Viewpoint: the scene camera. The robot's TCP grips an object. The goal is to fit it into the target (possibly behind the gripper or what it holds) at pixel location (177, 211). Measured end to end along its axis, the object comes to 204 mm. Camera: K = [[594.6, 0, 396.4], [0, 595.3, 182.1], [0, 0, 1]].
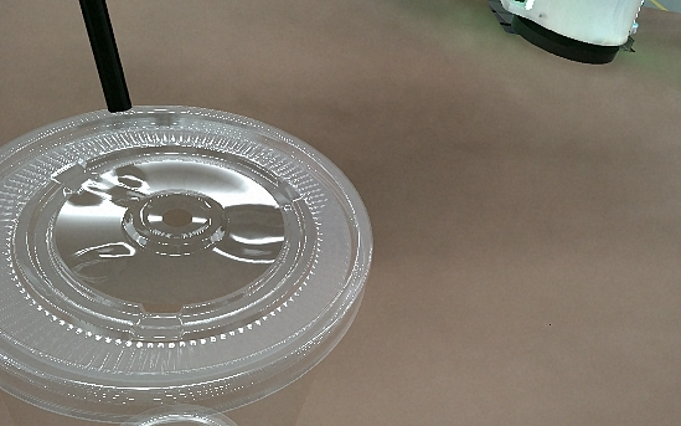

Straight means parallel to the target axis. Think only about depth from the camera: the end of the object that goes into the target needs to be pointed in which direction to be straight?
Away from the camera
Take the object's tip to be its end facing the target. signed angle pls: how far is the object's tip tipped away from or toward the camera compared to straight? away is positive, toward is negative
-19°
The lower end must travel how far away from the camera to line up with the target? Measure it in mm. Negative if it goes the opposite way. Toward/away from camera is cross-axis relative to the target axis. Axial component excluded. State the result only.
-25.5
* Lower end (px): (120, 109)
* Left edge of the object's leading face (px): (108, 111)
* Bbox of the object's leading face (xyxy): [108, 106, 132, 112]
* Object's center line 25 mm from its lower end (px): (94, 9)
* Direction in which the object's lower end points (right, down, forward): [0.06, 0.91, 0.40]
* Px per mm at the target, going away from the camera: 2.7
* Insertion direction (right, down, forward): [-0.23, 0.78, 0.59]
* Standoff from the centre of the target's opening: 13.3 mm
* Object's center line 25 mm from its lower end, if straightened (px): (116, 18)
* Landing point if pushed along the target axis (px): (122, 150)
